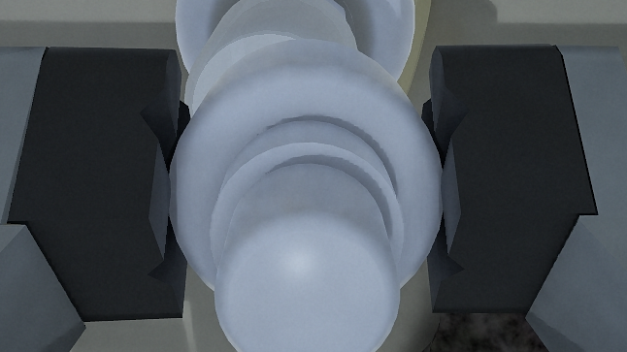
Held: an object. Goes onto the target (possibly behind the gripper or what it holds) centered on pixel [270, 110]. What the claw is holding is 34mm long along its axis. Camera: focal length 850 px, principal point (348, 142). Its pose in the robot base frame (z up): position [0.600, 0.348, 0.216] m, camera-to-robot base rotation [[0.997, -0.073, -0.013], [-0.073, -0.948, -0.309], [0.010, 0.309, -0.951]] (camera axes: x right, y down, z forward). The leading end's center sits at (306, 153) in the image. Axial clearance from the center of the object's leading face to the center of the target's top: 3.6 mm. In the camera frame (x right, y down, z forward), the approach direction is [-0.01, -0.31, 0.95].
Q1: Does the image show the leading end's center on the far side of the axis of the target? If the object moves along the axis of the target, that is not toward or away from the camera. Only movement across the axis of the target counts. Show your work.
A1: Leading end at (306, 153), target at (270, 110)
Gap along the axis ≈ 3.6 mm
Pushed straight on, it lands at (308, 141)
Its miss has a component of 23.3 px away from the camera
Scale that way ≈ 9.7 px/mm
Offset = 23.3 / 9.7 = 2.4 mm
=> Yes

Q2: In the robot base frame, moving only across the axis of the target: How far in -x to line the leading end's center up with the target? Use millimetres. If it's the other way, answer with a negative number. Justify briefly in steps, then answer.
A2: Move right ≈ -4.2 mm, along [0.96, -0.27, 0.00]
Move away from the camera ≈ -2.4 mm, along [-0.27, -0.96, 0.00]
x: -4.2 × 0.96 + -2.4 × -0.27 = -3.4 mm
=> 3.4

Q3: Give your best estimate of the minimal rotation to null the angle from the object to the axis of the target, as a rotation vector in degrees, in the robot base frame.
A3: [4, -3, 0]

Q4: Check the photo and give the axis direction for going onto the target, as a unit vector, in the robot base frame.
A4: [0.00, 0.00, -1.00]

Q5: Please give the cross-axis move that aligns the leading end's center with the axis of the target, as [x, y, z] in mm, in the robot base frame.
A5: [-3.4, 3.5, 0.0]

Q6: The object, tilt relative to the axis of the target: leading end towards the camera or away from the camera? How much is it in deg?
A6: 5 degrees away

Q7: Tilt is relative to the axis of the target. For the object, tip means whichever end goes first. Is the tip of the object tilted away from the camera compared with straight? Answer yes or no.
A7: yes

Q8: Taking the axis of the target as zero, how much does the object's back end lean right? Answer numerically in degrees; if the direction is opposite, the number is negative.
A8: 1

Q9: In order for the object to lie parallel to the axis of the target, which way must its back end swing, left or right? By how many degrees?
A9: 1 degree left
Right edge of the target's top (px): (352, 126)
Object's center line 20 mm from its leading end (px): (307, 222)
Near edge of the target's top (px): (285, 28)
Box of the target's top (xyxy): [187, 29, 352, 187]
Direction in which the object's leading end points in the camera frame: [-0.05, -0.23, 0.97]
